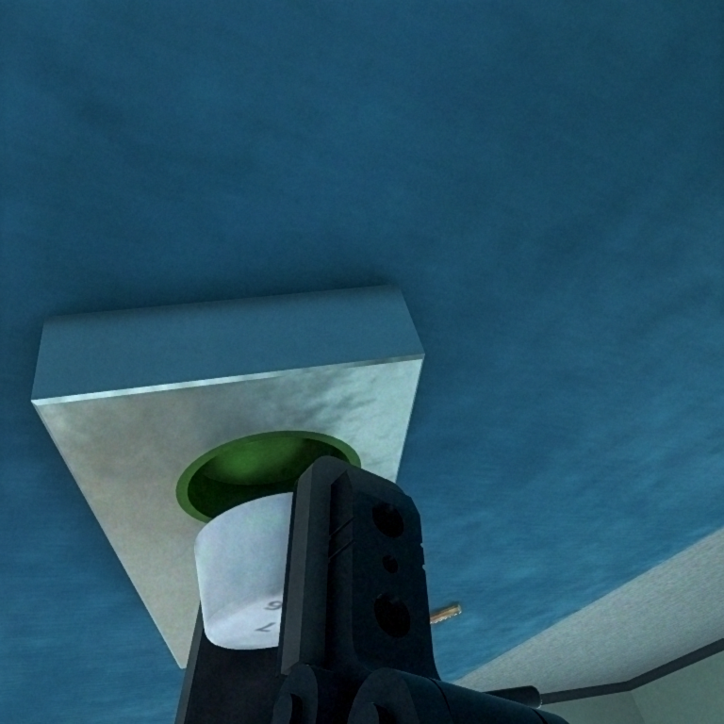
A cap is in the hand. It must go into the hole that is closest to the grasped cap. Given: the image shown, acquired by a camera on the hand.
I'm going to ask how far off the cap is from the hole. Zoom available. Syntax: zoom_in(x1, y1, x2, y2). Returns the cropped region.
zoom_in(100, 350, 400, 650)
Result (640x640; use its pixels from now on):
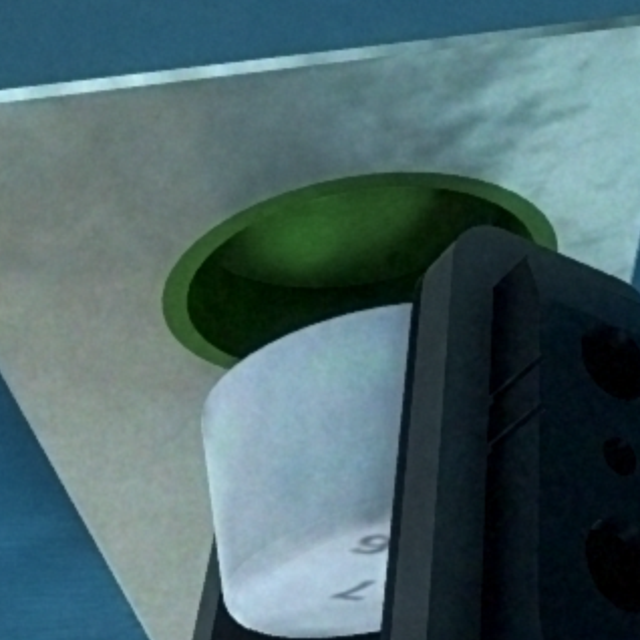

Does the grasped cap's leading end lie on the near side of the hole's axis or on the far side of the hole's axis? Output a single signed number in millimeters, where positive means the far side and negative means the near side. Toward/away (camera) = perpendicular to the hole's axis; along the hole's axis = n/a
-0.4

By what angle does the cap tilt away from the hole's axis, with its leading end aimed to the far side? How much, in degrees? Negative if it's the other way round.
-1.2

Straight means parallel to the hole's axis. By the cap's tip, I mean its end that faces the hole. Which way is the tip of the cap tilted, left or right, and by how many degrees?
Left, 2.2 degrees

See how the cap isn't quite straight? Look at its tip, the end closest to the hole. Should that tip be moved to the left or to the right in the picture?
Right
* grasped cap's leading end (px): [377, 388]
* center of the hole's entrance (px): [367, 287]
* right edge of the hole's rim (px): [537, 258]
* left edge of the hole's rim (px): [188, 317]
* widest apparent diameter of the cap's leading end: 348 px
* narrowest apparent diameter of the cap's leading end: 146 px
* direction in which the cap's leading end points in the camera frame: [-0.25, -0.75, 0.61]
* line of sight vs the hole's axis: 60.2°
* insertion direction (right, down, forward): [-0.22, -0.74, 0.63]
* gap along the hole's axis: 11.1 mm
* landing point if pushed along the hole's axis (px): [363, 285]
